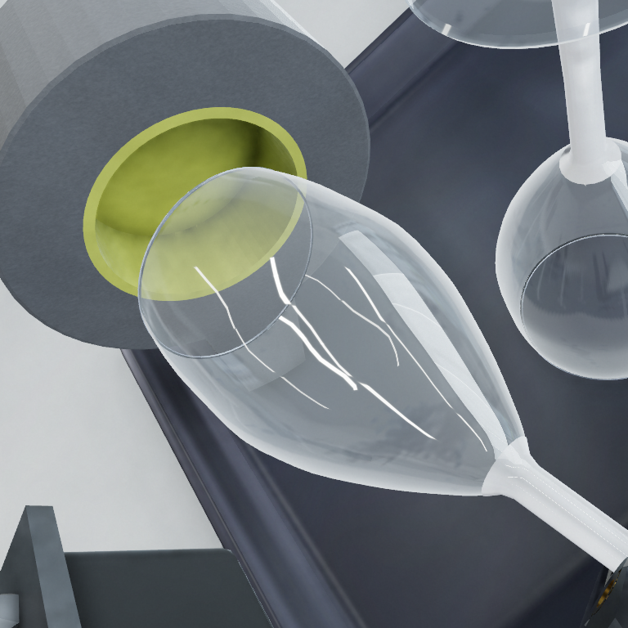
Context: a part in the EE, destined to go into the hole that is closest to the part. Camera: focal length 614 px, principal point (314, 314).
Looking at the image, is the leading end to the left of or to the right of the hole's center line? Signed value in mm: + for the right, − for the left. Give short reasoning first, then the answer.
Leading end at (232, 267), hole at (203, 215)
Gap along the axis ≈ 29.1 mm
Pushed straight in, it lands at (201, 216)
Its miss has a component of 2.4 px to the left
Scale that way ≈ 2.74 px/mm
Offset = 2.4 / 2.74 = 0.9 mm
Final answer: -0.9

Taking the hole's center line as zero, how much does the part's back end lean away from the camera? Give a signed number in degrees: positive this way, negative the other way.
-5

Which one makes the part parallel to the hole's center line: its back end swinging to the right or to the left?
Left

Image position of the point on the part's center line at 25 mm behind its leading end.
(278, 301)

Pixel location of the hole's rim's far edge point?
(239, 274)

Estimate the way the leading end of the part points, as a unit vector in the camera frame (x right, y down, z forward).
[-0.66, -0.47, 0.59]

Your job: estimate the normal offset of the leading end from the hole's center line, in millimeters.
0.9
